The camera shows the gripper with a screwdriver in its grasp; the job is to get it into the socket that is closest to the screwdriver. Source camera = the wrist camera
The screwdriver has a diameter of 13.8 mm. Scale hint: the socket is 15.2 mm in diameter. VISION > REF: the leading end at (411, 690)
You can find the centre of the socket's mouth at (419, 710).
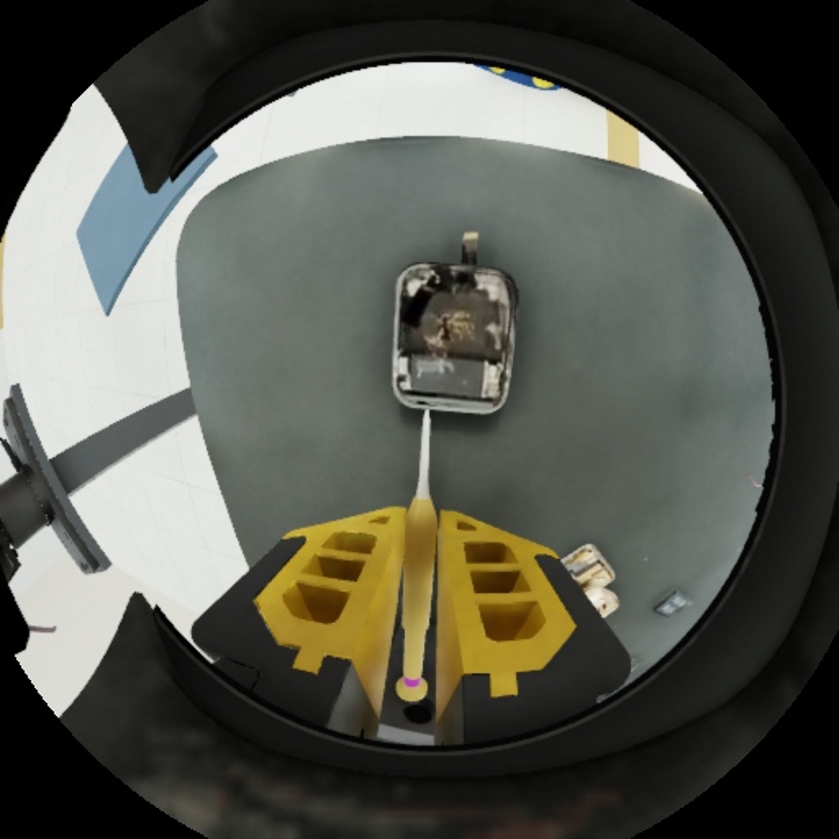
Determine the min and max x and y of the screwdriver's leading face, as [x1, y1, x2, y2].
[396, 679, 427, 702]

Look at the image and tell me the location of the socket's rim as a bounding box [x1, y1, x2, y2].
[403, 696, 435, 723]

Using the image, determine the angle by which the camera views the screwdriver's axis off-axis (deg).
31.1 degrees

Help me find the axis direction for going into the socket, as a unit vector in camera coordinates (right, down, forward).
[-0.11, 0.93, 0.36]

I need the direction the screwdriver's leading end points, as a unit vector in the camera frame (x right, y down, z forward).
[-0.04, 0.98, 0.19]

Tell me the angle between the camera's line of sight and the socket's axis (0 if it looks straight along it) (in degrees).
18.4 degrees

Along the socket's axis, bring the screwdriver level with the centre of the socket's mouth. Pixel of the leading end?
(409, 697)

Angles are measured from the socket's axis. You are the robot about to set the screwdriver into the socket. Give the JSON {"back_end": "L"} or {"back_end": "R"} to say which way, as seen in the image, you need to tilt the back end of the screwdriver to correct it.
{"back_end": "R"}

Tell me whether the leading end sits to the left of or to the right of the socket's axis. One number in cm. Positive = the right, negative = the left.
-0.66

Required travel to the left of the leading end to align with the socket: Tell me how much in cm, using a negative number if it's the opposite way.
-0.66

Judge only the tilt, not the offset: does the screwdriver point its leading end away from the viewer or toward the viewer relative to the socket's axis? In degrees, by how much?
toward, 8.9 degrees

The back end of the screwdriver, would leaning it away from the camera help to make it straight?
No

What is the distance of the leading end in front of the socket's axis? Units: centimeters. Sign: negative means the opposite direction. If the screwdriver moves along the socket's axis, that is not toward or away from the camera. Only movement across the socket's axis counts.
-0.52

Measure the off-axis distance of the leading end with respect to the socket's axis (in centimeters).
0.84 cm
